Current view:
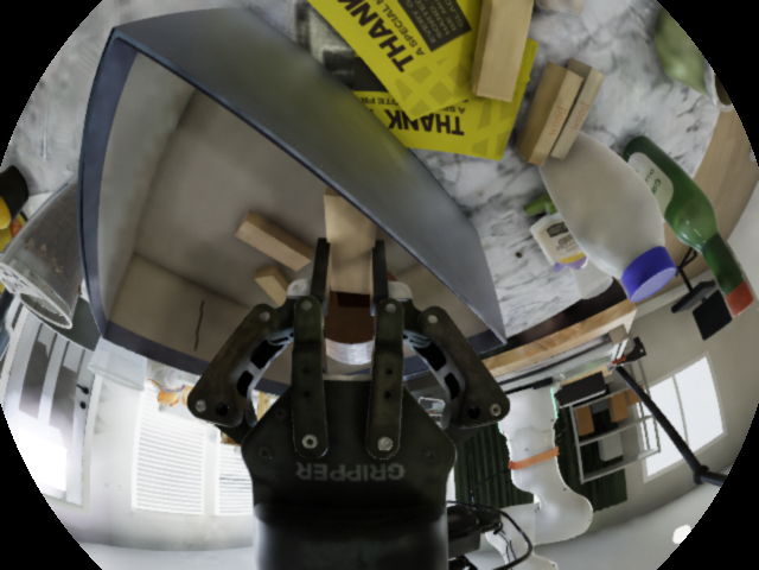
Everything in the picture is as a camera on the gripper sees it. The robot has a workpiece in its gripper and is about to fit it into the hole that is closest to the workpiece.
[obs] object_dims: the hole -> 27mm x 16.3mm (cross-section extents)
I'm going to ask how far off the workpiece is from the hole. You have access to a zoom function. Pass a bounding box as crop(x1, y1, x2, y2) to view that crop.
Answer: crop(280, 170, 440, 330)
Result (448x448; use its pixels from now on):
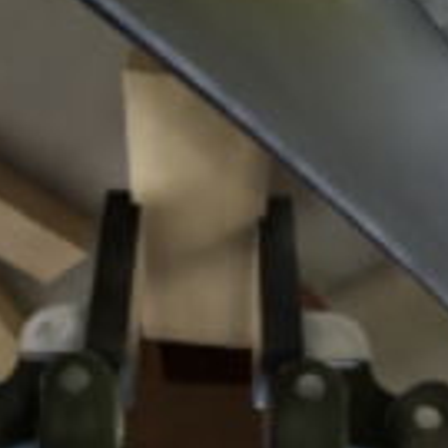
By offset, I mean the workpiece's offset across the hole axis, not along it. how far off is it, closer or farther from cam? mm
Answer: farther, 3 mm
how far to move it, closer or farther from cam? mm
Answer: closer, 3 mm
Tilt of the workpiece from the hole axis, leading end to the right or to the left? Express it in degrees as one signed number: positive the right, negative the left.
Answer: -4
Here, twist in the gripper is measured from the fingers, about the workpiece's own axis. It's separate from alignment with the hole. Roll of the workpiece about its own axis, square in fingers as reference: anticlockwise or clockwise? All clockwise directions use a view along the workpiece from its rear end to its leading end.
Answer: Clockwise
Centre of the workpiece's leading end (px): [200, 319]
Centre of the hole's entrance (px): [203, 355]
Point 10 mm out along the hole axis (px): [201, 333]
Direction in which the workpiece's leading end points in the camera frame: [-0.09, 0.58, 0.81]
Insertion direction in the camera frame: [-0.02, 0.56, 0.83]
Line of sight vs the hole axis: 32°
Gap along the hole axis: 11 mm
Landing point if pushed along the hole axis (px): [202, 344]
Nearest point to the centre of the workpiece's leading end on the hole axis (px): [200, 330]
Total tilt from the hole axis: 4°
